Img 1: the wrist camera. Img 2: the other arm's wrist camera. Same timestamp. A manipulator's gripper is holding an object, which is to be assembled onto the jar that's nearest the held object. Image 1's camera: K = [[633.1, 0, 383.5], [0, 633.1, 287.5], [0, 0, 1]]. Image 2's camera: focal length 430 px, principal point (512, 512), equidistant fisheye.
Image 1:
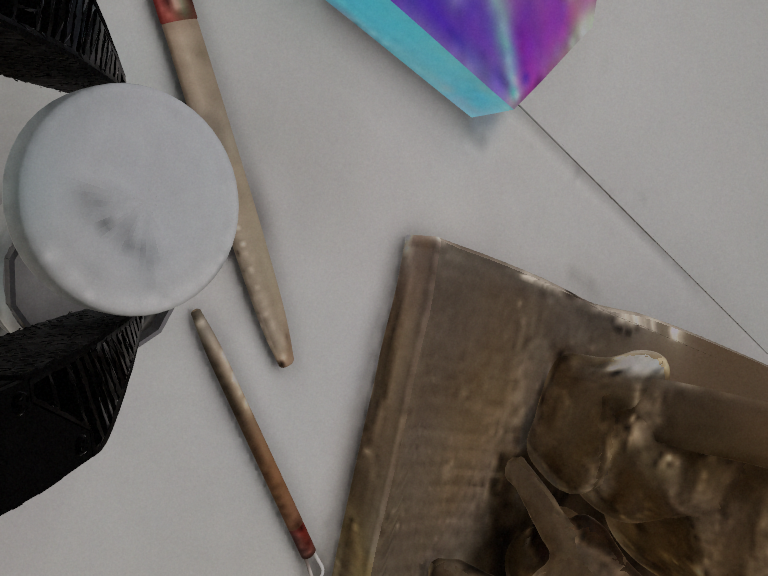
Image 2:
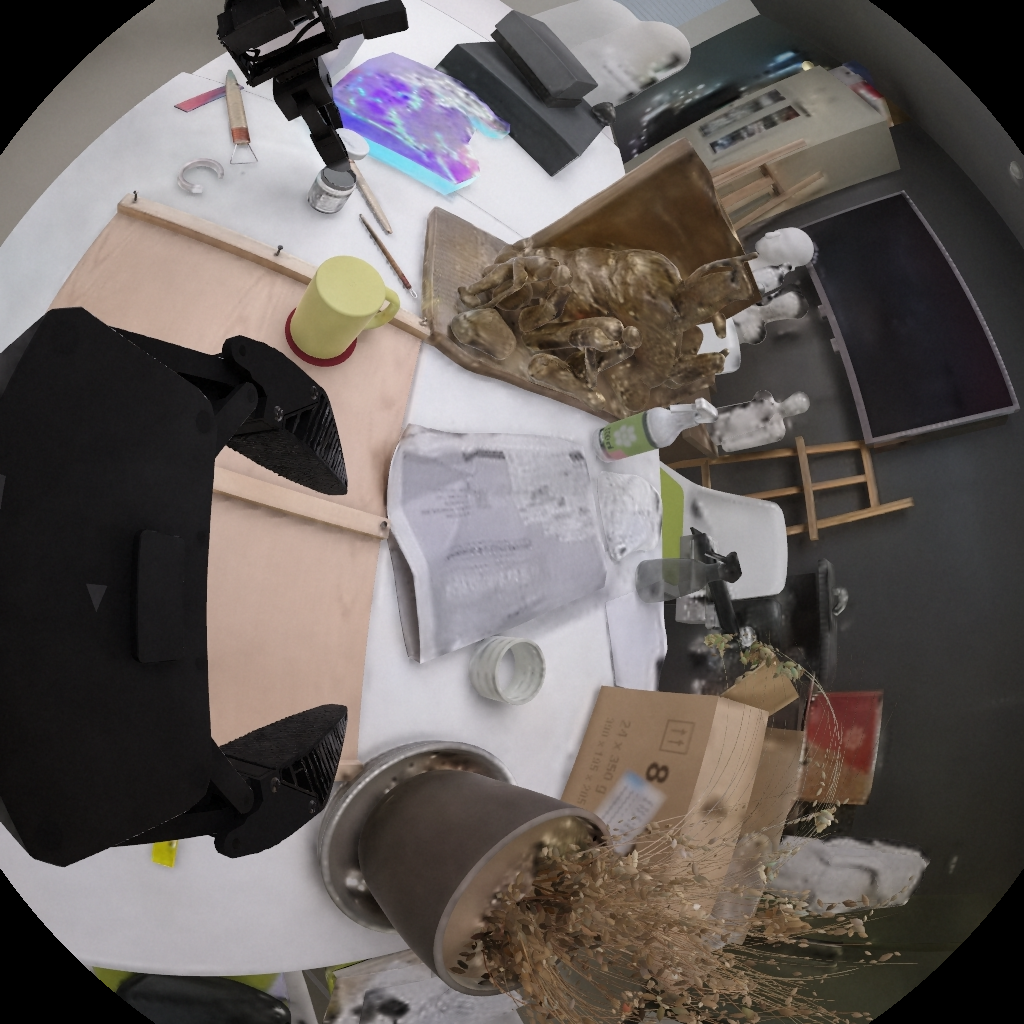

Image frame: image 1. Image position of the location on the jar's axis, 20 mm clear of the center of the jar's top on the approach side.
(124, 285)
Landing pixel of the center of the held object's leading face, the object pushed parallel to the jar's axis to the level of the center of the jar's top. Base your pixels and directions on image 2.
(336, 164)
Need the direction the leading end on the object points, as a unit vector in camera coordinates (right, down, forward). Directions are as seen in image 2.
[-0.75, 0.20, 0.63]
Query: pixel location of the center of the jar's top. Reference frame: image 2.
(340, 174)
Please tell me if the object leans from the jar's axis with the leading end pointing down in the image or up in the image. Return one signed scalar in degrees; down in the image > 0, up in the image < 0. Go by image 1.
2
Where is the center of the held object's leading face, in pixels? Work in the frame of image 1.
(125, 202)
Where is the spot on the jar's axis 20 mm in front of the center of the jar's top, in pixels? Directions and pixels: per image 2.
(346, 164)
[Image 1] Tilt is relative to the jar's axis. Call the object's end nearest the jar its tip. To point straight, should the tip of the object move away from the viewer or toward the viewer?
away
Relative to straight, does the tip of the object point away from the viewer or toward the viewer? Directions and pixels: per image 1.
toward
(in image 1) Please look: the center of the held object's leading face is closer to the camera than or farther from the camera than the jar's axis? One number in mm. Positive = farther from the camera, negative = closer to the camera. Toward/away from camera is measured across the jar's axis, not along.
-8.1
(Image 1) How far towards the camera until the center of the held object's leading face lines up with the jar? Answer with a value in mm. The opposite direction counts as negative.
-8.1
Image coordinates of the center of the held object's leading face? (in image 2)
(347, 146)
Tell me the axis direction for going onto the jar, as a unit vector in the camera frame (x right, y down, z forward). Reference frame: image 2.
[-0.66, 0.16, 0.73]
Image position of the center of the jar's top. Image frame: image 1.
(102, 279)
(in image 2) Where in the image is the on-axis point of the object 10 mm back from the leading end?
(351, 141)
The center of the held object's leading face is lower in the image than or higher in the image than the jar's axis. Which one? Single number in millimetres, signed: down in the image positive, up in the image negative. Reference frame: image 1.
-23.0
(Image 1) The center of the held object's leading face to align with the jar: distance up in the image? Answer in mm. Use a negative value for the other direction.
-23.0
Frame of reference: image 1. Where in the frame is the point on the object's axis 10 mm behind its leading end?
(143, 202)
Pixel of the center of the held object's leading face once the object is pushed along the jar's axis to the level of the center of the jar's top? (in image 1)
(86, 202)
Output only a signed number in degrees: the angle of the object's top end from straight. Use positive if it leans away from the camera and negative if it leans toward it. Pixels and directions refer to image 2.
4
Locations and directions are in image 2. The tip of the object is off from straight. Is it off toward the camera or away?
toward
